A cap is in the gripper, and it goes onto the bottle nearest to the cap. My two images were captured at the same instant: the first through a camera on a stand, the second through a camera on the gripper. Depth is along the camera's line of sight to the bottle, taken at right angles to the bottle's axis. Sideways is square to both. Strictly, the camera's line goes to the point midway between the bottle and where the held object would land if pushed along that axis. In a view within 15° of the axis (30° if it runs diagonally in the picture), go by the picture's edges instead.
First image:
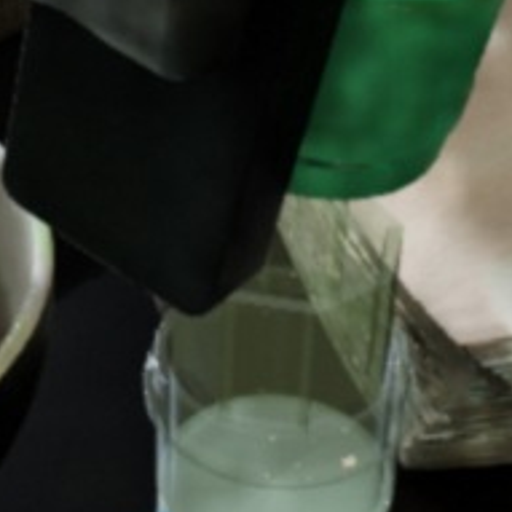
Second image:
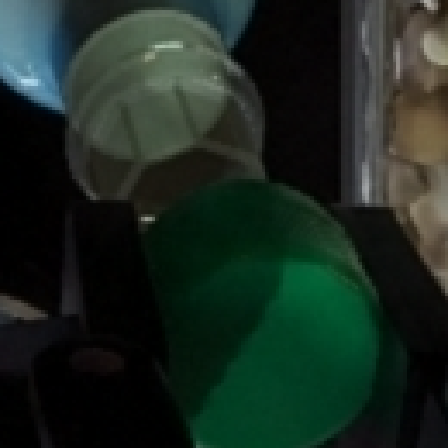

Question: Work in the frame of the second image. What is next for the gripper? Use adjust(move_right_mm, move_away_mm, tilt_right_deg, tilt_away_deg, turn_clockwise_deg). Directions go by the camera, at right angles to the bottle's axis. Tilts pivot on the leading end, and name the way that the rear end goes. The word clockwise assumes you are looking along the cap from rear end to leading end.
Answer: adjust(-2.2, 0.2, 0, 12, 0)
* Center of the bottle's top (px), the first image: (289, 236)
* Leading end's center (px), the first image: (296, 99)
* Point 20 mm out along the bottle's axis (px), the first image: (300, 46)
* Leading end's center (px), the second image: (236, 283)
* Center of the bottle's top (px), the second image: (191, 211)
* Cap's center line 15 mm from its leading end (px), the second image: (259, 344)
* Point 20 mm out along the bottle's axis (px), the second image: (225, 311)
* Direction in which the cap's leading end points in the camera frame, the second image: [0.00, -0.47, 0.88]
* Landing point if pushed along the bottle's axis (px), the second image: (207, 203)
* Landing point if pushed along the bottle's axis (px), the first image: (286, 251)
